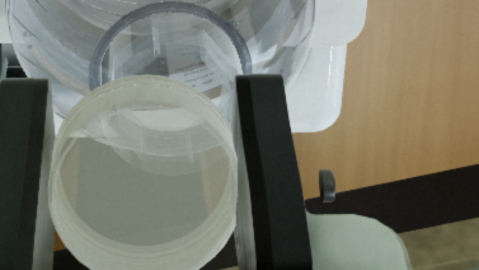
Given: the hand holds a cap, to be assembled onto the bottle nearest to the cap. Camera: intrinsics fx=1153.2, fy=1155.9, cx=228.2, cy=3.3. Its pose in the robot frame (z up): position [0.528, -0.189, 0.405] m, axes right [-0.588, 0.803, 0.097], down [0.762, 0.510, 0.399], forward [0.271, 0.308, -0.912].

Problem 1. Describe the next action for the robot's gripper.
Swing the cap's tail end 13° away from the camera, pivoting on its leading end. Shift the cap 0.0053 m right and 0.0025 m away from the camera. Then push it straight on.

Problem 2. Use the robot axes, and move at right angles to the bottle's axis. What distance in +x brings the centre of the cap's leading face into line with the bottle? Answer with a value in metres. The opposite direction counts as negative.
-0.0014

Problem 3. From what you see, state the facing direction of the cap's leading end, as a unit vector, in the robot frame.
[0.18, 0.15, -0.97]

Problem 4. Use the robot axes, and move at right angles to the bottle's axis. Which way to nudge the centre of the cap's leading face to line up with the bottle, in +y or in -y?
+y
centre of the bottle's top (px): (174, 107)
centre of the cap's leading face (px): (145, 165)
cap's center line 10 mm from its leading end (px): (145, 188)
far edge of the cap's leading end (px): (152, 254)
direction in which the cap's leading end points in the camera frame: [-0.08, -0.17, 0.98]
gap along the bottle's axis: 0.0213 m
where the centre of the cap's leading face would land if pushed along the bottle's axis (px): (141, 97)
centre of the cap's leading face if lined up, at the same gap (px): (182, 176)
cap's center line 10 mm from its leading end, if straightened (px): (147, 203)
